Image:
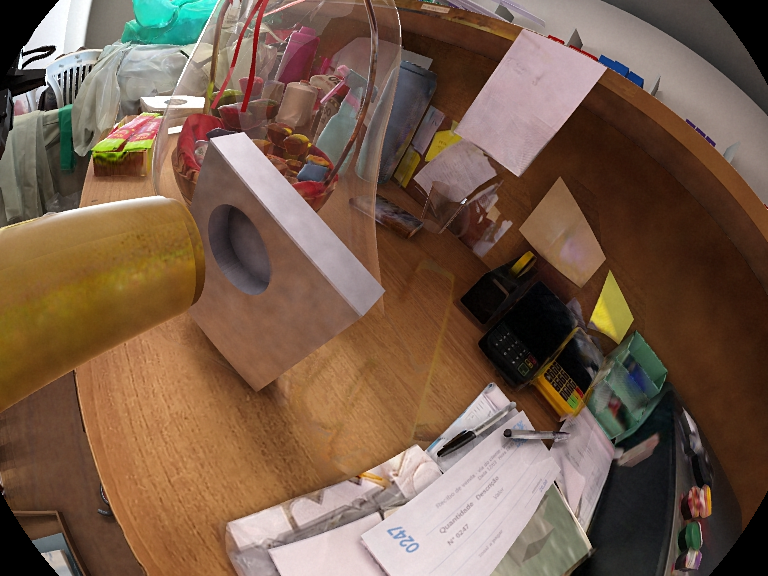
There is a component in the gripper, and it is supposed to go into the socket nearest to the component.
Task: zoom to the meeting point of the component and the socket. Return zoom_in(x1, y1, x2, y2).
zoom_in(20, 60, 440, 480)
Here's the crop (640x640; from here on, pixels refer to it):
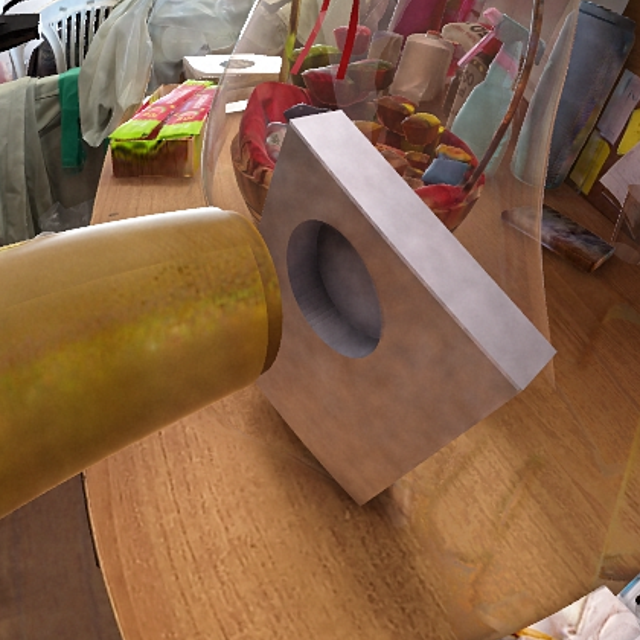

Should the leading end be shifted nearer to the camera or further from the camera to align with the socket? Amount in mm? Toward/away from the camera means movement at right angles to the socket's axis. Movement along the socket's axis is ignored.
15 mm further

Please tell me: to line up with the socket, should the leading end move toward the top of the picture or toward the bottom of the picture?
Down

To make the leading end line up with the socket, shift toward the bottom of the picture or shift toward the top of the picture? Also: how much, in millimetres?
12 mm down

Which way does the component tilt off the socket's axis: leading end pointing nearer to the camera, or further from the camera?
Further

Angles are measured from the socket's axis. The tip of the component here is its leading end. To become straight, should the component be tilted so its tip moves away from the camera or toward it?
It should be tilted so its tip moves toward the camera.
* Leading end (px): [233, 295]
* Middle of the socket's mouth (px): [329, 292]
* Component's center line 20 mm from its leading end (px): [162, 316]
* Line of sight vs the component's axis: 59 degrees
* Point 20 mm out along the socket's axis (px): [278, 320]
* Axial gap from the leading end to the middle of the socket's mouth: 35 mm
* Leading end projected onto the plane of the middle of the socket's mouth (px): [337, 244]
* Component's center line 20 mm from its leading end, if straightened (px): [164, 334]
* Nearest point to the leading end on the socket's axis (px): [237, 346]
